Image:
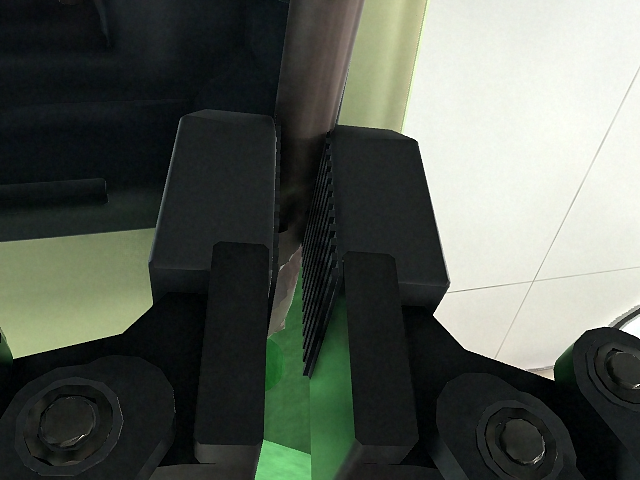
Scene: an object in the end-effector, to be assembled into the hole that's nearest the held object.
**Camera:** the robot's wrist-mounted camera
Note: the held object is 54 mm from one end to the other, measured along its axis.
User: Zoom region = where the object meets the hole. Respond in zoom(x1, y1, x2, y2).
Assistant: zoom(60, 120, 390, 450)
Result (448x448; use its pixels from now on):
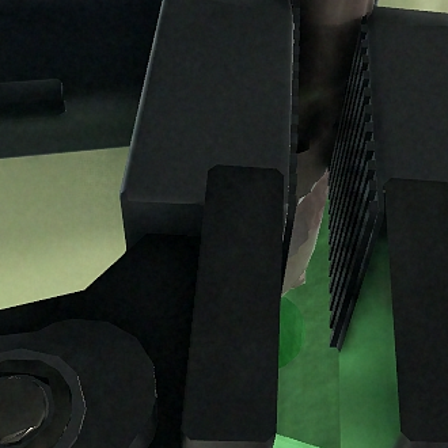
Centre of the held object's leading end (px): (277, 288)
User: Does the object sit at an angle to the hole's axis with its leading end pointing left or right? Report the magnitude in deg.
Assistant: 4° left
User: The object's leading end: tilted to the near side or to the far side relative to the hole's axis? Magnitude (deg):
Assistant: 5° to the far side
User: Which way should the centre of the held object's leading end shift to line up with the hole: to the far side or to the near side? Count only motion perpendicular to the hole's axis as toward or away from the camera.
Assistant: Near side
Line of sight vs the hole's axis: 33°
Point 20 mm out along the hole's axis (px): (259, 205)
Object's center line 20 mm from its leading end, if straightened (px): (285, 150)
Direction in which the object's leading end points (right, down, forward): [-0.17, 0.63, 0.76]
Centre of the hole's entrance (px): (255, 330)
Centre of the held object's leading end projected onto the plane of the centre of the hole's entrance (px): (275, 317)
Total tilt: 6°
